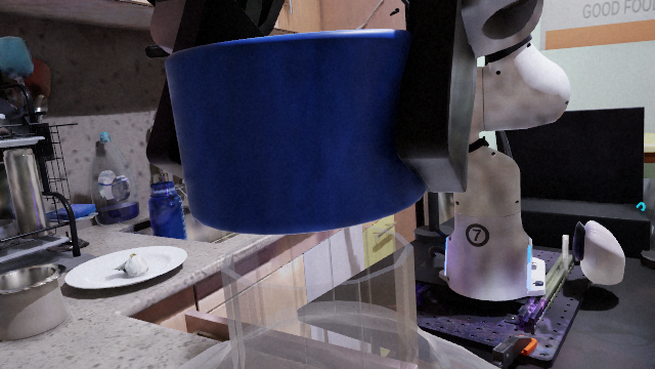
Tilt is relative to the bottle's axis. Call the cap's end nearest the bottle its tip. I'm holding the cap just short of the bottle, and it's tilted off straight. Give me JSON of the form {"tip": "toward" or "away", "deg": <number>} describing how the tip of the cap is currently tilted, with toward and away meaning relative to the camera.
{"tip": "away", "deg": 3}
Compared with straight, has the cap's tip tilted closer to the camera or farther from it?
Farther from the camera.
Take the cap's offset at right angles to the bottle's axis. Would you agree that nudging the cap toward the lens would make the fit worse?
Yes
